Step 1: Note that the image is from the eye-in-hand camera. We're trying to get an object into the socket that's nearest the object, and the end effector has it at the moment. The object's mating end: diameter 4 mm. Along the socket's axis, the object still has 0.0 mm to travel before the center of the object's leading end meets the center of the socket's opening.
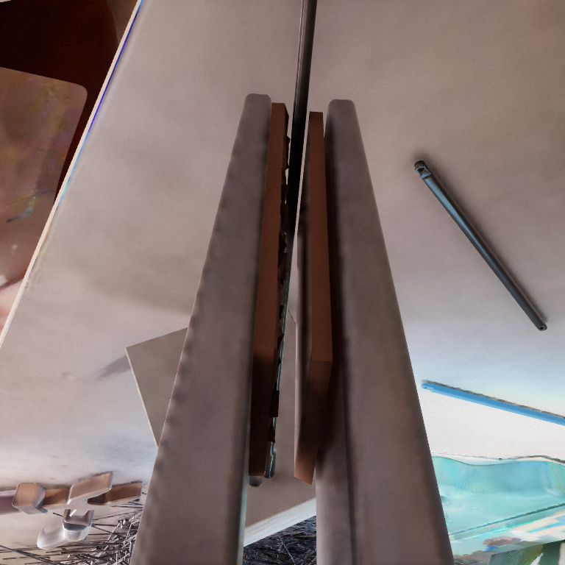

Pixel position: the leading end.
(267, 474)
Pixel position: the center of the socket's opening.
(254, 478)
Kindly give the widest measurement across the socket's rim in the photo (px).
17
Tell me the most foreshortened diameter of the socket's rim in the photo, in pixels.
16
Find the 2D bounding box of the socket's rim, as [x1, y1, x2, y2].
[246, 470, 263, 486]
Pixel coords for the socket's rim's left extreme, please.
(246, 477)
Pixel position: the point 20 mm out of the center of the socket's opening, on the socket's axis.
(256, 454)
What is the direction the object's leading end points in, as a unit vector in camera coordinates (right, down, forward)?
[-0.06, 0.69, 0.72]
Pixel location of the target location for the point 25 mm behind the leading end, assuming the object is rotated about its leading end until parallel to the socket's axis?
(272, 443)
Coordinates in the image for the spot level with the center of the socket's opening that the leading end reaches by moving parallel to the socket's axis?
(267, 474)
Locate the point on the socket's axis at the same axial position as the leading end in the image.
(254, 478)
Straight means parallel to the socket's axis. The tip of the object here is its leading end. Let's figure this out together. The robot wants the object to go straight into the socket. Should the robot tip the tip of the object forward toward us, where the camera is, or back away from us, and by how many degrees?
Back away from us, 9 degrees.
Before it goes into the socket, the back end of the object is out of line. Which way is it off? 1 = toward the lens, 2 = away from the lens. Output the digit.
2
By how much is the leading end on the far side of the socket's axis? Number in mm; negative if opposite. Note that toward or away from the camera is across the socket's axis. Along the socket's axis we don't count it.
+1.6
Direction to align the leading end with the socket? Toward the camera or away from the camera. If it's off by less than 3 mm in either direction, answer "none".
none
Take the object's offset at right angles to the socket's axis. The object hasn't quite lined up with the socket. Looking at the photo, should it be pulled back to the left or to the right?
It should be pulled back to the left.
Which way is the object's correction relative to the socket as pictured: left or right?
Left
